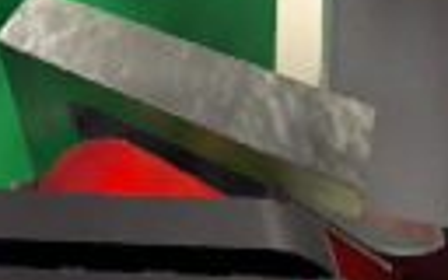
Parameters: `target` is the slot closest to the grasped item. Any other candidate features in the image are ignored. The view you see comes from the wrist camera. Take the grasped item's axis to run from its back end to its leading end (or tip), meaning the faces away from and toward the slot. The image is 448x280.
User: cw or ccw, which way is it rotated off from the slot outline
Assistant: cw

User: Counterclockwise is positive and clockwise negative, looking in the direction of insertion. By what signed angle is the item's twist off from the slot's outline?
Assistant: -8°

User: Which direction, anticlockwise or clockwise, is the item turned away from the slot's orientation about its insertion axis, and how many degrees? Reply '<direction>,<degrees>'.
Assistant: clockwise,8

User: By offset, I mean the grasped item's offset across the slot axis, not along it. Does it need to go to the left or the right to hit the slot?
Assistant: left

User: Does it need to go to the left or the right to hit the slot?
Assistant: left

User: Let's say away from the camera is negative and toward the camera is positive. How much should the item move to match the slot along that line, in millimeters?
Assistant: -12.4 mm
